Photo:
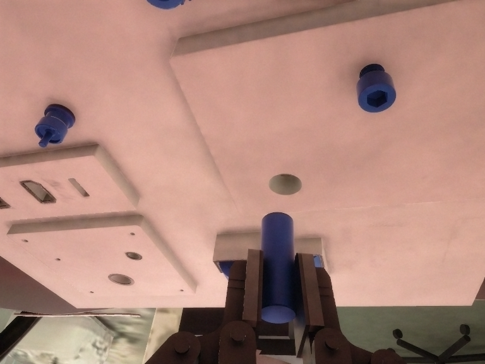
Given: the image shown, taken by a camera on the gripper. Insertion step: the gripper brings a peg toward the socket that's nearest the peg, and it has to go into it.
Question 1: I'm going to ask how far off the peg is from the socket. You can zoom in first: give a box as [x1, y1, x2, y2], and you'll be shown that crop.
[170, 90, 430, 350]
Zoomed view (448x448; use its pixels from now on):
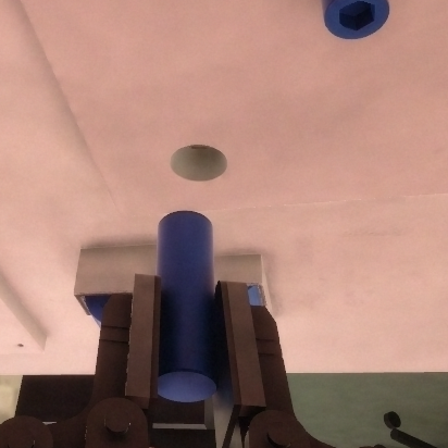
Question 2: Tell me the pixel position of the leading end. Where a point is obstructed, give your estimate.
(185, 227)
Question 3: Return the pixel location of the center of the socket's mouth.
(198, 163)
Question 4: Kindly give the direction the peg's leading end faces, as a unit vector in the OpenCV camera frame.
[0.07, -0.69, 0.72]
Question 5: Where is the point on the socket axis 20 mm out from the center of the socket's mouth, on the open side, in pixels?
(196, 218)
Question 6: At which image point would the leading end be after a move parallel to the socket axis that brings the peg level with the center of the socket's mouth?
(187, 178)
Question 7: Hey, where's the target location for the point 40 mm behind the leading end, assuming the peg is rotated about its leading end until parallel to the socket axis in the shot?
(179, 359)
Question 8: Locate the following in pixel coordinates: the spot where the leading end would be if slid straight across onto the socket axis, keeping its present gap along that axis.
(196, 213)
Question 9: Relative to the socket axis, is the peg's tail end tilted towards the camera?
yes
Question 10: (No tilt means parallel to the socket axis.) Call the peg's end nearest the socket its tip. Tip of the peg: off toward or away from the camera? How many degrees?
Away, 6°
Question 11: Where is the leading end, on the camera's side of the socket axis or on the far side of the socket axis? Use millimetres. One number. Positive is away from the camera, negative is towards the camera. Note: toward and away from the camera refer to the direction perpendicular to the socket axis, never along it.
7.5
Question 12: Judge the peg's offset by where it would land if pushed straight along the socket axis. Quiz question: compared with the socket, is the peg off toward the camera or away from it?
Away from it
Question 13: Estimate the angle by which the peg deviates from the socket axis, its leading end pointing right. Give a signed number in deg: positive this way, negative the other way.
-2
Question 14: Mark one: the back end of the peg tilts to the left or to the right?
right
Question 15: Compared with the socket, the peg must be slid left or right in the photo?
Right
